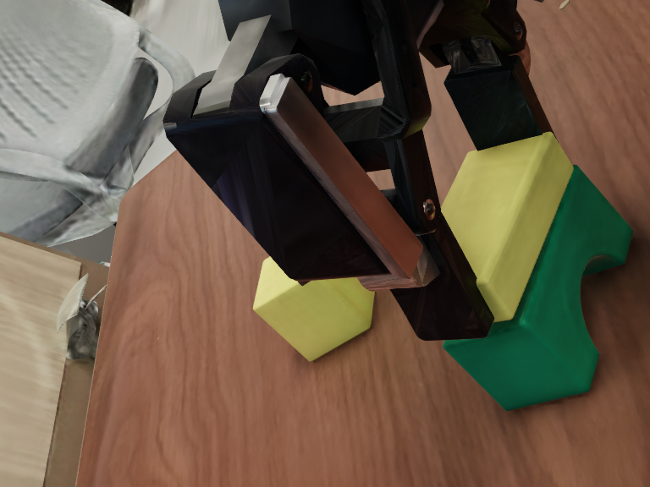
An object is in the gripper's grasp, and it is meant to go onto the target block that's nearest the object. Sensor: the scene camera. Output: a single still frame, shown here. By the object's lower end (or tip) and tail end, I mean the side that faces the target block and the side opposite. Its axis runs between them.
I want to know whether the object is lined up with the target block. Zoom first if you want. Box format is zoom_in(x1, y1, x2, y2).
zoom_in(300, 90, 650, 440)
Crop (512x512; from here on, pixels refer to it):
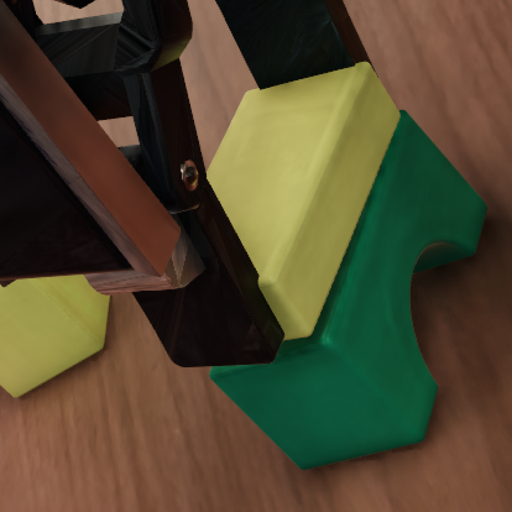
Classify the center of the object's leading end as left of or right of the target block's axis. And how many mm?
Left, 1.1 mm
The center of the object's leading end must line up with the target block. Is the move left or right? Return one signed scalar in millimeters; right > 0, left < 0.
+1.1
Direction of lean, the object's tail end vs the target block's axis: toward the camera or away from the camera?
Toward
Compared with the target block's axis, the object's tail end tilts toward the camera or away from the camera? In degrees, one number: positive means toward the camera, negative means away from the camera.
+3
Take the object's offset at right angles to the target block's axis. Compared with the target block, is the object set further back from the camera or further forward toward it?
Further forward
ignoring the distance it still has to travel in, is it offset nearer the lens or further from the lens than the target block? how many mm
nearer the lens, 2.1 mm
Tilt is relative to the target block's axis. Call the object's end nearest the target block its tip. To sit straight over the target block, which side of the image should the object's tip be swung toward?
Right
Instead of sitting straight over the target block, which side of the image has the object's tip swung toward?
Left
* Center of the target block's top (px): [307, 238]
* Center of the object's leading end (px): [295, 234]
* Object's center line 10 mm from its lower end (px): [269, 195]
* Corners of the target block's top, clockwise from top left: [288, 149], [405, 104], [329, 341], [203, 378]
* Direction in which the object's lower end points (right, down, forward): [0.54, 0.71, 0.45]
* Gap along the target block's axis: 3.5 mm
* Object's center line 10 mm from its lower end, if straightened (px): [263, 199]
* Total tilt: 8°
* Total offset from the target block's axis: 2.4 mm
